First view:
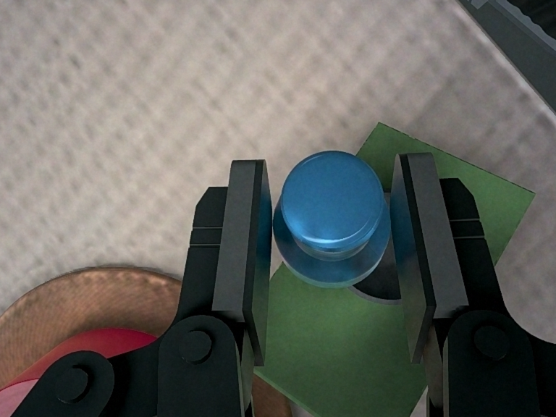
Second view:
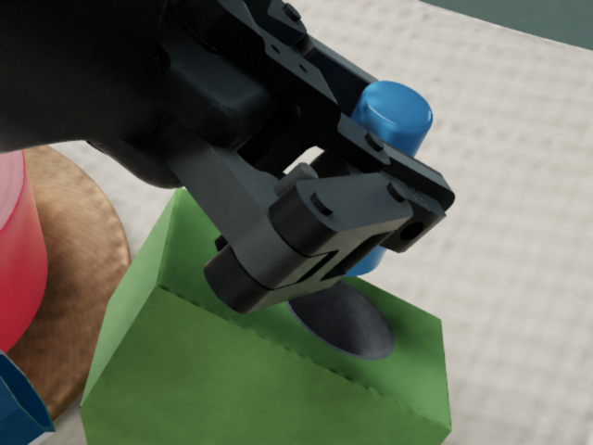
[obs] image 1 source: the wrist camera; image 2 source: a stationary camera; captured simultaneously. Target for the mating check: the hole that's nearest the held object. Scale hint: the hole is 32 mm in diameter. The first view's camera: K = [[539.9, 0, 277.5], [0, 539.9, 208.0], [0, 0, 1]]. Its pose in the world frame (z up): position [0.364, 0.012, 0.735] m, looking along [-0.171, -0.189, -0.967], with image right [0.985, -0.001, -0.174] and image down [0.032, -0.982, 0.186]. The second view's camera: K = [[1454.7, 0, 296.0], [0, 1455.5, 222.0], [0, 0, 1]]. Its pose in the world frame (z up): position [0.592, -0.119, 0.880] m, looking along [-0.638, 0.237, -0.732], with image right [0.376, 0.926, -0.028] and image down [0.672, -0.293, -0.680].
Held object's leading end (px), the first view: (330,233)
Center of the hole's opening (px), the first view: (389,243)
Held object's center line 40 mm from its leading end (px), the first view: (331,206)
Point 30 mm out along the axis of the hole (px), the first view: (390,198)
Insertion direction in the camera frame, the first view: [0.18, 0.41, 0.89]
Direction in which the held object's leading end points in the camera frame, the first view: [0.09, 0.17, 0.98]
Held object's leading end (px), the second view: (332,236)
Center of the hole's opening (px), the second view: (338,312)
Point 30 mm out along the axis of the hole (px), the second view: (398,227)
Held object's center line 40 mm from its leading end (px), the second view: (388,124)
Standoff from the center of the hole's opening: 13.1 mm
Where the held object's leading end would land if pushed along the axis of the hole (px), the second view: (307,272)
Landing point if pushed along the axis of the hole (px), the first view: (335,250)

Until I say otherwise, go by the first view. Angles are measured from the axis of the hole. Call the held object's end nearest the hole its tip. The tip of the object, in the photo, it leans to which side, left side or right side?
left

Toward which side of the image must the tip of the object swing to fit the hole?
Right

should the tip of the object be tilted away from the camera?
no

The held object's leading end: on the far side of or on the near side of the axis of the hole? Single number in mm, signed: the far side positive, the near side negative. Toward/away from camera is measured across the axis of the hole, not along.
-0.4

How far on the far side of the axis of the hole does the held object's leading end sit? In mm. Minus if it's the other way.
-0.4
